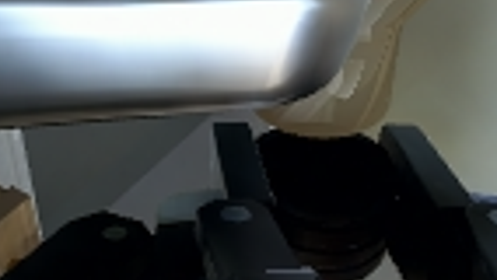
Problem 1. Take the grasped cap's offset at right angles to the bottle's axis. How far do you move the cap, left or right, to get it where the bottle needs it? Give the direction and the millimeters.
2 mm left
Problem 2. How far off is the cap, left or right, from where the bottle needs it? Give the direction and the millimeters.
2 mm right
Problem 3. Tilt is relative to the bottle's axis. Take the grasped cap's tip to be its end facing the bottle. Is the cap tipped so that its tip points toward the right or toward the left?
Its tip points toward the right.
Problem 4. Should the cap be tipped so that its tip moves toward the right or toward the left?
Its tip should move toward the left.
